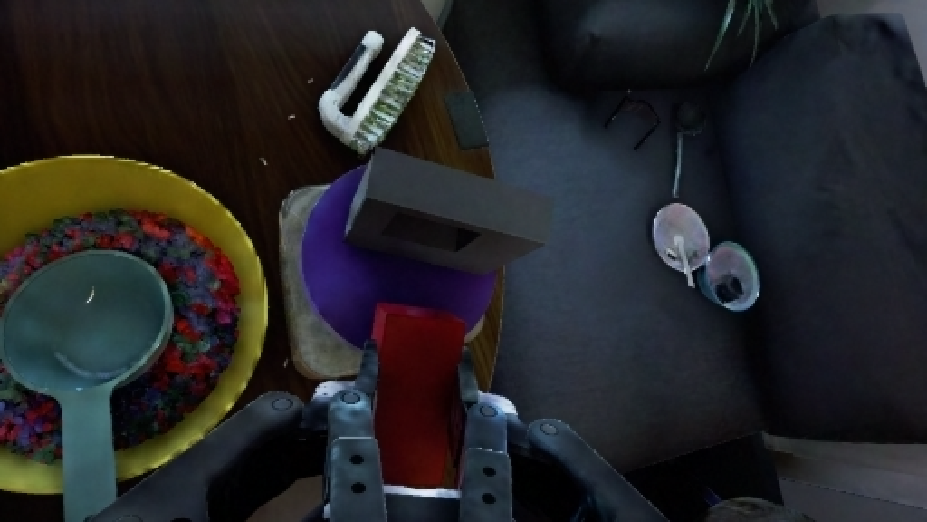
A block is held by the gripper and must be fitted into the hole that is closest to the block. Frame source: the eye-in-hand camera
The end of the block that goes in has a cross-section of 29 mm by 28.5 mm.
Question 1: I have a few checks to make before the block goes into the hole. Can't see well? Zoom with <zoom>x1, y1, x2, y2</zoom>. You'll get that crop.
<zoom>260, 140, 630, 510</zoom>
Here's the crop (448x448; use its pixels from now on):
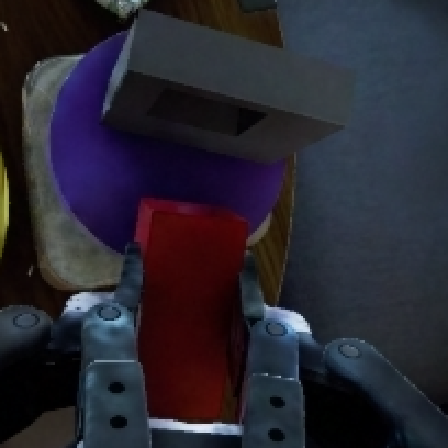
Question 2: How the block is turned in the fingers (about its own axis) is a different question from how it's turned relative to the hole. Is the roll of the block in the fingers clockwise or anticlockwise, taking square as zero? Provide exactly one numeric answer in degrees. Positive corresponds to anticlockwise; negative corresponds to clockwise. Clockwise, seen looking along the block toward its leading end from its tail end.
-9
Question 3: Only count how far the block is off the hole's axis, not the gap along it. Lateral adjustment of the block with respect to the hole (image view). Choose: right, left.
Left
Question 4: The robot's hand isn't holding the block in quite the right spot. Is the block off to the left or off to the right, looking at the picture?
It's off to the right.
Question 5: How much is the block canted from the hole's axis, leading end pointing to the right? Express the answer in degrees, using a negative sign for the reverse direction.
-1
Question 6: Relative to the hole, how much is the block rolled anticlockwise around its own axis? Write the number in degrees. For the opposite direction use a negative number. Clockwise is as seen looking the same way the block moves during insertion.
0
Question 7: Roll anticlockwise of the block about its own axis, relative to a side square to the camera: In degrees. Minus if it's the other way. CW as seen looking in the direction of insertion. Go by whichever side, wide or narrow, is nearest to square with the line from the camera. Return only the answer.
-13
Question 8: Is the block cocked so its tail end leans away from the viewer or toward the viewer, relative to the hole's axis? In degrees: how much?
away, 16°
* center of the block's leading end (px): (192, 208)
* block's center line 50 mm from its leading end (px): (168, 368)
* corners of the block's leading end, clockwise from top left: (140, 196), (226, 207), (250, 221), (152, 210)
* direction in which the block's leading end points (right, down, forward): [0.15, -0.99, -0.02]
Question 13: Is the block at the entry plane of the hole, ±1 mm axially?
no
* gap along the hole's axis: 30.4 mm
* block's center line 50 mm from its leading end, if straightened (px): (162, 379)
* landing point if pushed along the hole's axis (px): (209, 115)
